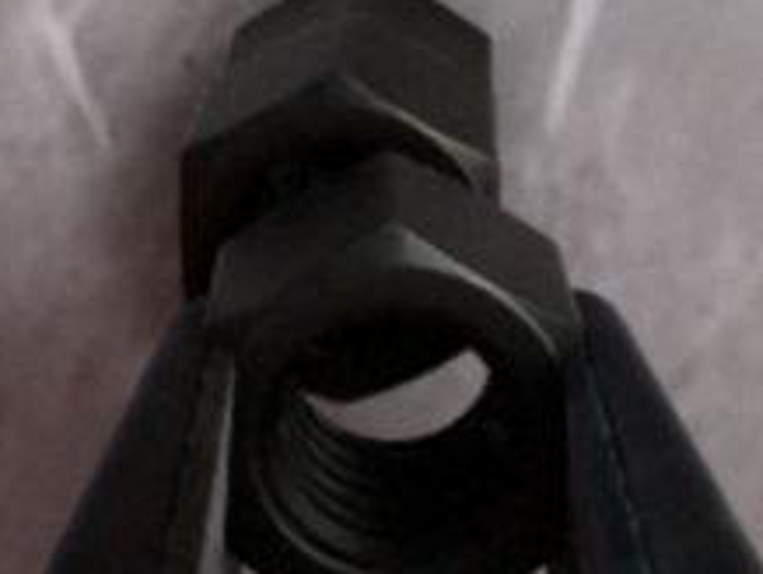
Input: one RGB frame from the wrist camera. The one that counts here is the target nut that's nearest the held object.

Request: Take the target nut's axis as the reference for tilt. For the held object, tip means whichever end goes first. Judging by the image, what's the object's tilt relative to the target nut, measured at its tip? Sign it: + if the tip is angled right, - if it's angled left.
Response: -4°
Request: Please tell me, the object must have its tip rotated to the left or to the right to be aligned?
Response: To the right.
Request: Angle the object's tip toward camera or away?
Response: toward
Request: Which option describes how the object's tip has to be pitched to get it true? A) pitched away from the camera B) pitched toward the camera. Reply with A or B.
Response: B
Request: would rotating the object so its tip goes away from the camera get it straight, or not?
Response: no
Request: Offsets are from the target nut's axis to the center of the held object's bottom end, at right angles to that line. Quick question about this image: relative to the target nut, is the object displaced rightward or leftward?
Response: It's displaced rightward.
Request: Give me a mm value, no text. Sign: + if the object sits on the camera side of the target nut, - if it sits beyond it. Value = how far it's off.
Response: -3
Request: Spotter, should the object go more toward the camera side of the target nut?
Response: Yes
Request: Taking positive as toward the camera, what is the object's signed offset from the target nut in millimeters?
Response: -3 mm
